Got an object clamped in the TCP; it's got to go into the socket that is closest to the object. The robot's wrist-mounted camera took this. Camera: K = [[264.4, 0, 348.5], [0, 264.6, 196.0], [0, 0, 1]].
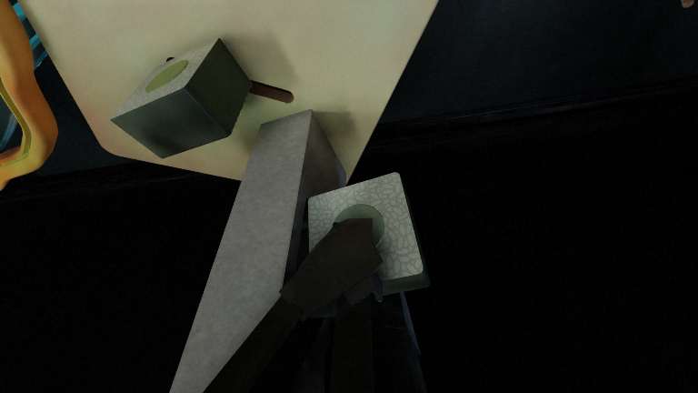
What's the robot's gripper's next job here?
Swing the object's tail end 5° toward the bottom of the picture, pivoting on its leading end. Roll it 7° clockwise, as seen from its tail end. Move the object 0.6 mm further from the camera. Then push it straight in.

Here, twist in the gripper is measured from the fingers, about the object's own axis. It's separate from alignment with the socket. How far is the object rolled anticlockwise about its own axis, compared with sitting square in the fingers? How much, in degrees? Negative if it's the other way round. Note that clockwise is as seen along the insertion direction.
2

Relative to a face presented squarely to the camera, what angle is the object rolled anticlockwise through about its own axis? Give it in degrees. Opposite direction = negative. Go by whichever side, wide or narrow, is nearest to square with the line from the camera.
-23
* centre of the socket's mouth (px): (313, 252)
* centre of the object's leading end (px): (321, 250)
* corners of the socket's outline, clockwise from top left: (306, 196), (328, 224), (321, 310), (292, 293)
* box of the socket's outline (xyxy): [292, 196, 328, 310]
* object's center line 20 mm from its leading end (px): (369, 238)
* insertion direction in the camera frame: [-0.94, 0.18, 0.28]
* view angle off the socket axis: 65°
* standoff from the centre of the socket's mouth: 3.6 mm
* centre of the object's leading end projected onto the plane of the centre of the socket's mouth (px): (312, 251)
